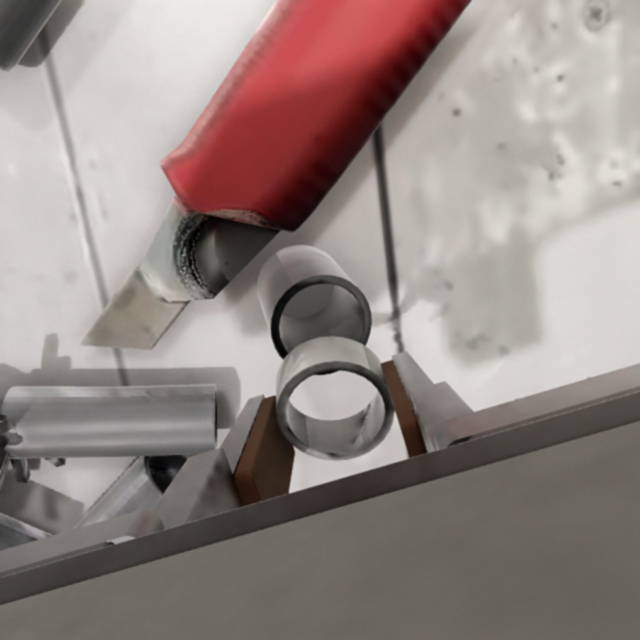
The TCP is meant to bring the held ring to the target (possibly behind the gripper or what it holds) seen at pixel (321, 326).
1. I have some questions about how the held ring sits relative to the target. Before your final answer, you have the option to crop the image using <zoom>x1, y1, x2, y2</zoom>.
<zoom>140, 190, 510, 560</zoom>
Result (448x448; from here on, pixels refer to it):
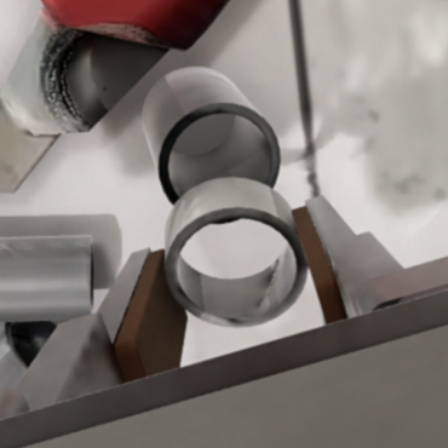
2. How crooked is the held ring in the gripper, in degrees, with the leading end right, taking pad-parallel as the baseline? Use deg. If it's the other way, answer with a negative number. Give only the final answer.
-1
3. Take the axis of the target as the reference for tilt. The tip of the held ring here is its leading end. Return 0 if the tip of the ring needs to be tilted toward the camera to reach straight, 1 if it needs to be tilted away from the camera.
1
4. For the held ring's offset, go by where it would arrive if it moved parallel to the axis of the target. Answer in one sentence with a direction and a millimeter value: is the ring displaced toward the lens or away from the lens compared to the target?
It is displaced 13 mm away from the lens.
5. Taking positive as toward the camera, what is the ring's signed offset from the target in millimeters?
-13 mm
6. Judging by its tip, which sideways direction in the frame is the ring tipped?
Right
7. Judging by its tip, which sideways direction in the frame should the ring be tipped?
Left
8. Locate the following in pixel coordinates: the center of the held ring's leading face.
[231, 233]
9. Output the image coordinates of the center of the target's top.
[219, 164]
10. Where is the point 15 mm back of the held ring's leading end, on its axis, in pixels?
[236, 269]
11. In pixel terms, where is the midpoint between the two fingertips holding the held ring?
[239, 263]
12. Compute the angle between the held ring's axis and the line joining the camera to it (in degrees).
26 degrees
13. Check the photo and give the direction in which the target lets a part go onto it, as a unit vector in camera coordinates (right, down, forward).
[-0.11, -0.28, 0.96]
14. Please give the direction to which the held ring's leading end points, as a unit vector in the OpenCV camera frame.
[-0.05, -0.35, 0.94]
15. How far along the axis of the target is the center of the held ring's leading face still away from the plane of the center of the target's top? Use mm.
5 mm
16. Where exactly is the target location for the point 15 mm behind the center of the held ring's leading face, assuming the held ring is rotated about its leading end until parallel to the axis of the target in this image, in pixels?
[241, 263]
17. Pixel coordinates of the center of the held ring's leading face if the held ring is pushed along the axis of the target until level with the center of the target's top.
[228, 224]
